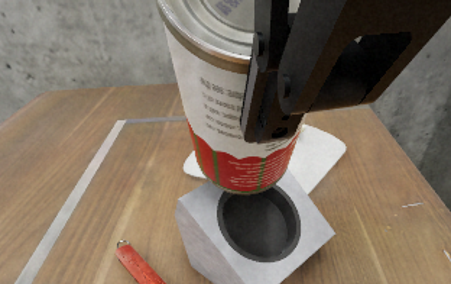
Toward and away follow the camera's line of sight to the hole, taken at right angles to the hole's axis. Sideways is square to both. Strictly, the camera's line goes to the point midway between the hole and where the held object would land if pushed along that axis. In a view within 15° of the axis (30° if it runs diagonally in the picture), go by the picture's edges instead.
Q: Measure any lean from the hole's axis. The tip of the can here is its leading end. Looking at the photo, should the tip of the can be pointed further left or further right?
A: It should be pointed further left.

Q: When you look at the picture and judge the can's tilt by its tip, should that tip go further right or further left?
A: The tip should go further left.

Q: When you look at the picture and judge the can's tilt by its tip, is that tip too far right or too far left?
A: The tip is too far right.

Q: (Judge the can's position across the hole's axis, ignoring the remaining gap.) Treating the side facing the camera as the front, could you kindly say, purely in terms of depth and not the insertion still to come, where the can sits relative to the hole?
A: Behind it

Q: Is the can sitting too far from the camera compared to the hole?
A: Yes

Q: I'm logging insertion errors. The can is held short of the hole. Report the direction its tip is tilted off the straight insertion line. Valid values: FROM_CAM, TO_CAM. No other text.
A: FROM_CAM

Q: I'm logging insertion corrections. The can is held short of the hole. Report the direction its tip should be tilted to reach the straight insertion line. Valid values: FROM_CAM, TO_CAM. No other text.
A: TO_CAM

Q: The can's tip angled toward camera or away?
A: away

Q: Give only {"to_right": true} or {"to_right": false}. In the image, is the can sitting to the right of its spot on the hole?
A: {"to_right": false}

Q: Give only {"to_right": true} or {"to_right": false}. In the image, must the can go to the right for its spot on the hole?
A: {"to_right": true}
